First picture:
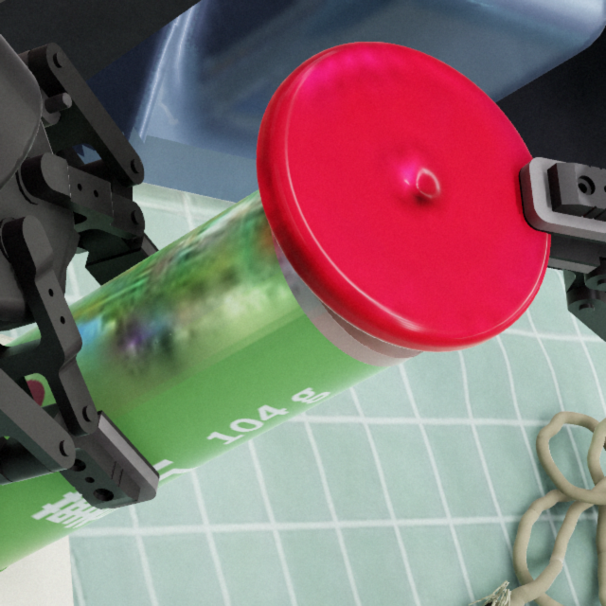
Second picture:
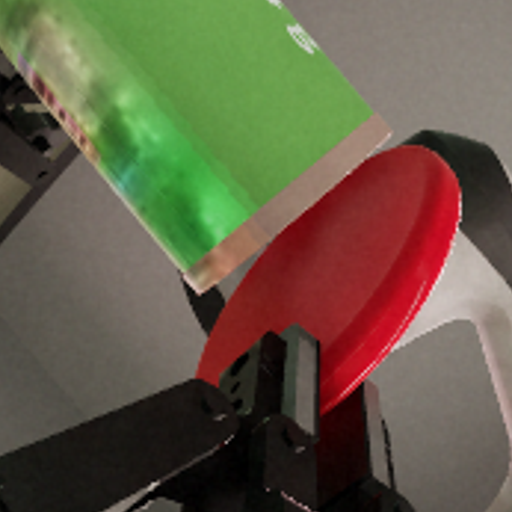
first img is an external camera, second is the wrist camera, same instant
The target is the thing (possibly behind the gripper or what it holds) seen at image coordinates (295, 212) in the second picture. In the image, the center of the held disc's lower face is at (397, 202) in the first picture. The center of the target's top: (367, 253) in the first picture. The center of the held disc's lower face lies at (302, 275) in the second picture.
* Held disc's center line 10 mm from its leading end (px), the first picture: (415, 187)
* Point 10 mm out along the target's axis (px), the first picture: (392, 239)
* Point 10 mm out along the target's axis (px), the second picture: (319, 241)
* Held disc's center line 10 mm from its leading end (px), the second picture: (328, 297)
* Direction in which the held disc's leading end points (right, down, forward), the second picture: [-0.72, -0.62, -0.32]
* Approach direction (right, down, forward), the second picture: [-0.64, -0.76, -0.08]
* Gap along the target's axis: 14.5 mm
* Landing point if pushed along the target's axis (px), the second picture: (267, 235)
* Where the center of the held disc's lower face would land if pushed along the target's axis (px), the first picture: (361, 222)
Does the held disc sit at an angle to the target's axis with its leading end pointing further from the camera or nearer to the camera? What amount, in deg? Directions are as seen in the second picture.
14° nearer
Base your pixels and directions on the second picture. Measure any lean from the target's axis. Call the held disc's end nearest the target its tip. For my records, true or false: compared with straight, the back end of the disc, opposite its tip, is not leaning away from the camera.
False
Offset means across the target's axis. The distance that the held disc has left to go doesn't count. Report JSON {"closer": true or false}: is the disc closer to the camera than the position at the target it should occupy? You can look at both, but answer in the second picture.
{"closer": false}
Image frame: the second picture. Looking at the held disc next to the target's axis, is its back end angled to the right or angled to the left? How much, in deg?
9° right
